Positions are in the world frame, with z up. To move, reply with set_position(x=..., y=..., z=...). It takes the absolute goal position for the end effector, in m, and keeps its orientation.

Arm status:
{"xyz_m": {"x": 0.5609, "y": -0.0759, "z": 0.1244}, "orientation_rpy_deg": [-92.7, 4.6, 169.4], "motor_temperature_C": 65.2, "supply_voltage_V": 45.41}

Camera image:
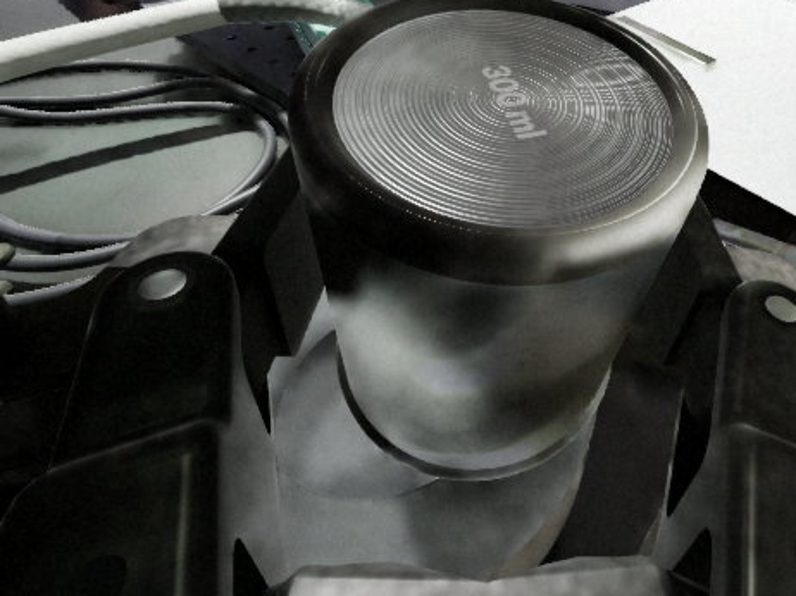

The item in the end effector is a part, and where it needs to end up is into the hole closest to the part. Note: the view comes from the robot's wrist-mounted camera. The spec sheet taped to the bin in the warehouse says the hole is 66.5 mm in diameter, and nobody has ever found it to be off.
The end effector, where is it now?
{"x": 0.5609, "y": -0.0759, "z": 0.1244}
